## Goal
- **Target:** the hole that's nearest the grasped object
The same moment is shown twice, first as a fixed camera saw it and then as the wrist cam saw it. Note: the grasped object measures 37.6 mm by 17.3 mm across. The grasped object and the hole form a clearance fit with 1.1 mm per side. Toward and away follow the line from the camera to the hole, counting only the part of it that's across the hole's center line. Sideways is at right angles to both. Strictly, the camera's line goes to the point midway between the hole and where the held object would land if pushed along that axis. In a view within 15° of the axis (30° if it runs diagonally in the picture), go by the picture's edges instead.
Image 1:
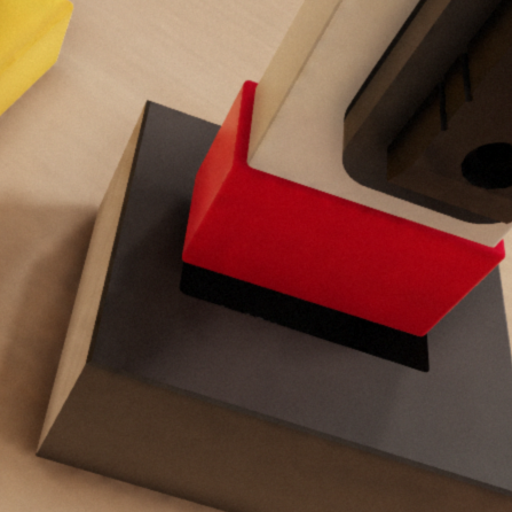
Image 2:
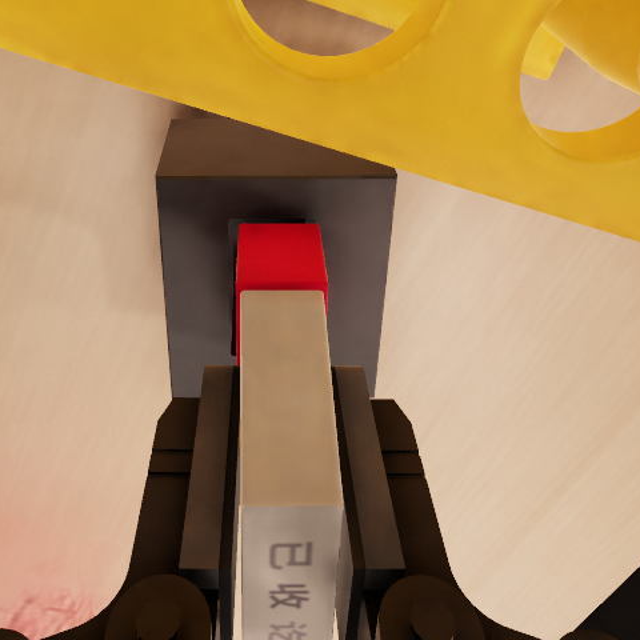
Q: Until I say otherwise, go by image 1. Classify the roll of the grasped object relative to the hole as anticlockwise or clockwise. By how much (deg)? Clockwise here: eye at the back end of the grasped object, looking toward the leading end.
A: 0°
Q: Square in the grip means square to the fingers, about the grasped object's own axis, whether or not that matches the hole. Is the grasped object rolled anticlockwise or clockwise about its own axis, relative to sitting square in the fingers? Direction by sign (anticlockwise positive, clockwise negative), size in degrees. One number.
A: 1
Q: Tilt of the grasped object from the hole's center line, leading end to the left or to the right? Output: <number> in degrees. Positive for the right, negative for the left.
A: 1
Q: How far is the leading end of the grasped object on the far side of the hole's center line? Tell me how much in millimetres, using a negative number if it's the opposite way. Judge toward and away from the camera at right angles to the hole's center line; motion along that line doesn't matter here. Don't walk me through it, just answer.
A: 0.2
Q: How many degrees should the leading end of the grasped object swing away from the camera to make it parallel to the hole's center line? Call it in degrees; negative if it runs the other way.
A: -1
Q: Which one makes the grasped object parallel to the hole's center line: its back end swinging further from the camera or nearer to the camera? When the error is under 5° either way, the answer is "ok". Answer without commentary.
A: ok
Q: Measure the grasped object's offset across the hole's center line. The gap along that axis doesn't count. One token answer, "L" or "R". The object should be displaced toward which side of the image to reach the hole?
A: R
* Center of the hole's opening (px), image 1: (308, 280)
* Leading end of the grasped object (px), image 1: (306, 254)
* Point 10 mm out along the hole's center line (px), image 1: (339, 243)
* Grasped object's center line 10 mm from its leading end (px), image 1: (335, 215)
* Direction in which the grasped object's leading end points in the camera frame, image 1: [-0.28, 0.60, 0.75]
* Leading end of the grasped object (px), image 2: (277, 293)
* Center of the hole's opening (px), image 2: (270, 291)
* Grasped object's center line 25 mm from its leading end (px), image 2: (281, 376)
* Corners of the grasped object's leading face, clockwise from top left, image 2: (238, 222), (319, 222), (312, 357), (240, 357)
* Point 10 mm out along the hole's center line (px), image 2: (272, 320)
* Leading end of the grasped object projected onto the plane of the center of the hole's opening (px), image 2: (277, 283)
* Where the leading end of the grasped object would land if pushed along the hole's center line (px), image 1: (295, 268)
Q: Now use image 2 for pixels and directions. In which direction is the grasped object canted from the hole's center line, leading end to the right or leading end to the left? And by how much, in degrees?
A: 0°
